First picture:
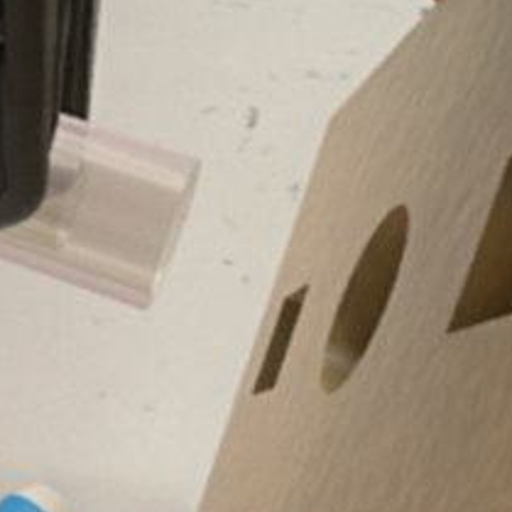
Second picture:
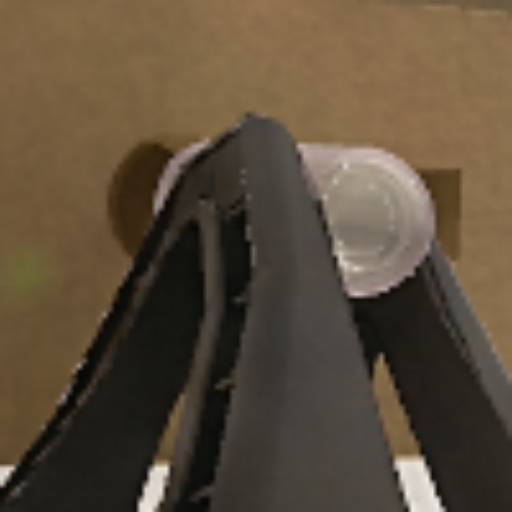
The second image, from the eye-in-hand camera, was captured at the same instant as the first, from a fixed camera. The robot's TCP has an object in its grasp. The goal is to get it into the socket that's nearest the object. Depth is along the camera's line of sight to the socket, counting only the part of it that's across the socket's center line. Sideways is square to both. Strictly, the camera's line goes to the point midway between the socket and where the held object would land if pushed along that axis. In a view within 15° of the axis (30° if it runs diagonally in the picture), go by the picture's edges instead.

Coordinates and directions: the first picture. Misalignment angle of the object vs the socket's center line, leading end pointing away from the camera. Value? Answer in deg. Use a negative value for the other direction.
-9

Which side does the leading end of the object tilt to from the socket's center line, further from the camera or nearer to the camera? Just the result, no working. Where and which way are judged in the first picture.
Nearer

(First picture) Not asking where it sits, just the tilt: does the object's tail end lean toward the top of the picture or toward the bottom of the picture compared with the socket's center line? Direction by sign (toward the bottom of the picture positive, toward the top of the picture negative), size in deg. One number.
-1

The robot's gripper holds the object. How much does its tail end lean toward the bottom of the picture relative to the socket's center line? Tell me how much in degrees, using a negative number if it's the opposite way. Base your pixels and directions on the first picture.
-1
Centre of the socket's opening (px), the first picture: (362, 301)
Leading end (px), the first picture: (173, 237)
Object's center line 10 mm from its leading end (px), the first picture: (79, 205)
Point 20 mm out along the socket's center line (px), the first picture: (173, 241)
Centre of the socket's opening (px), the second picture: (177, 204)
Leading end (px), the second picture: (212, 203)
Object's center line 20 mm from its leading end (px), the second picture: (292, 212)
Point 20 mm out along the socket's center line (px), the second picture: (224, 203)
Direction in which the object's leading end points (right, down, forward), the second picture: [-0.50, -0.05, 0.87]
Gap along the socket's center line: 20.2 mm
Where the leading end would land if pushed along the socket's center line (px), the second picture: (166, 203)
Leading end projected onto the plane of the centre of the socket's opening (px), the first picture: (367, 299)

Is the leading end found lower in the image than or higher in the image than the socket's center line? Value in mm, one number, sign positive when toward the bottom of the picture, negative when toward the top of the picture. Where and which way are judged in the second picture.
-0.1

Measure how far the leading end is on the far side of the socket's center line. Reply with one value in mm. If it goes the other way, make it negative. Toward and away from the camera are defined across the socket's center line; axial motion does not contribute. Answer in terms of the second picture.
-1.6

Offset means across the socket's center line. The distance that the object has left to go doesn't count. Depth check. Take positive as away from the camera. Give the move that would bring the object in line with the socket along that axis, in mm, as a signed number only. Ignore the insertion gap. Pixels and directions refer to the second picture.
+1.6
